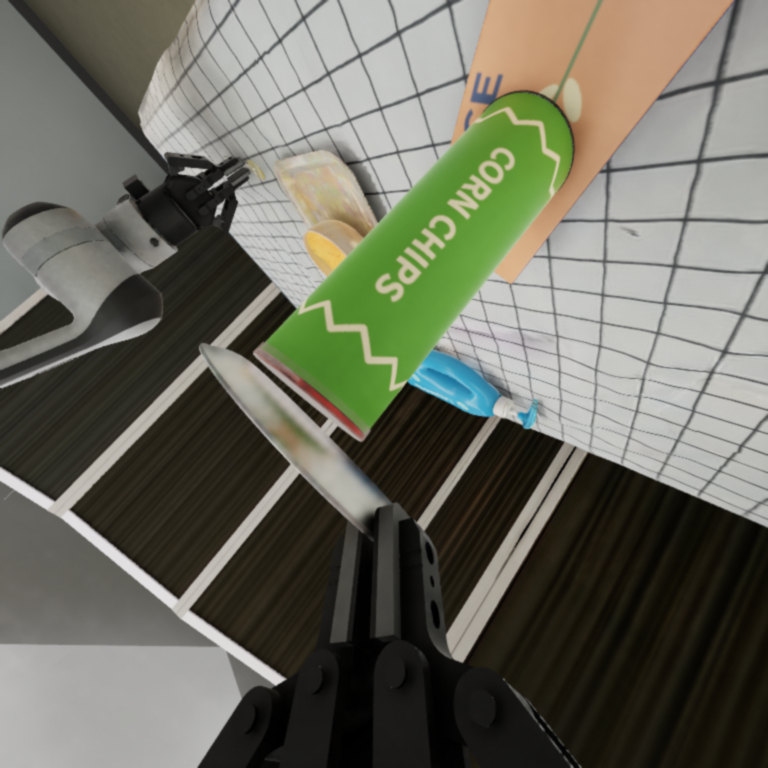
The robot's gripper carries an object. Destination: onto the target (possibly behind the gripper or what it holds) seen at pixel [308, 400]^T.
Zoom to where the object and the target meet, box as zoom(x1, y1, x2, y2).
zoom(150, 230, 460, 540)
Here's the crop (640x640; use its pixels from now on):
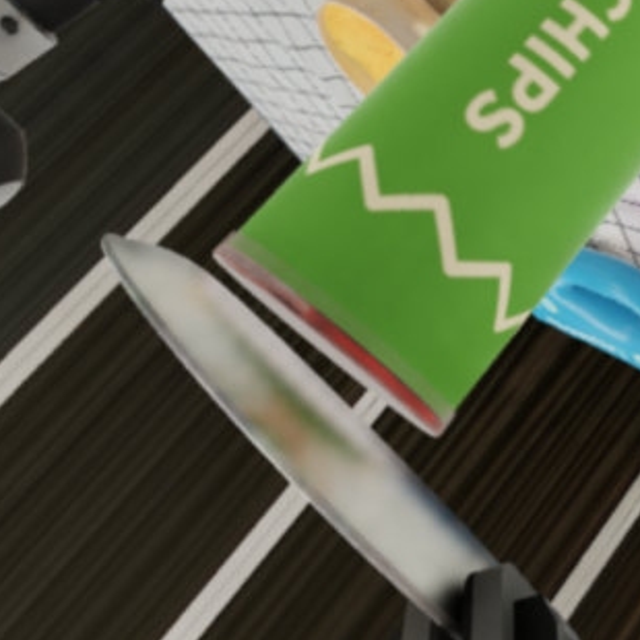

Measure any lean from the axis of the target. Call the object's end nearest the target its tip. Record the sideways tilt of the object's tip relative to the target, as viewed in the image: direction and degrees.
Right, 6°
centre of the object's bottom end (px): (361, 424)
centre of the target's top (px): (326, 350)
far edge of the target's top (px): (329, 358)
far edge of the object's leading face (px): (358, 414)
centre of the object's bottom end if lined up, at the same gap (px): (303, 378)
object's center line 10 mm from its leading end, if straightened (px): (335, 457)
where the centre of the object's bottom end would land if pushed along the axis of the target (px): (383, 397)
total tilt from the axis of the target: 6°
